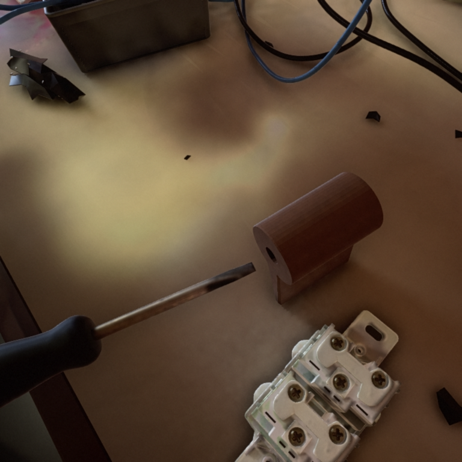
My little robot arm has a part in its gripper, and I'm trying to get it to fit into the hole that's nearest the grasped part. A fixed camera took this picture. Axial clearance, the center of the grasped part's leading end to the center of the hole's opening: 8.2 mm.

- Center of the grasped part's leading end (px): [253, 266]
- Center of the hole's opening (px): [271, 255]
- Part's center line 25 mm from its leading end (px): [193, 292]
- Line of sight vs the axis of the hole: 77 deg
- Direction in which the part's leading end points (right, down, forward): [0.92, -0.37, 0.14]
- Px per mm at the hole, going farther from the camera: 0.6
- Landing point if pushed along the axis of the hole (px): [271, 255]
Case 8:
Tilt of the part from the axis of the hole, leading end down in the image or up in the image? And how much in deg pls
9 deg down
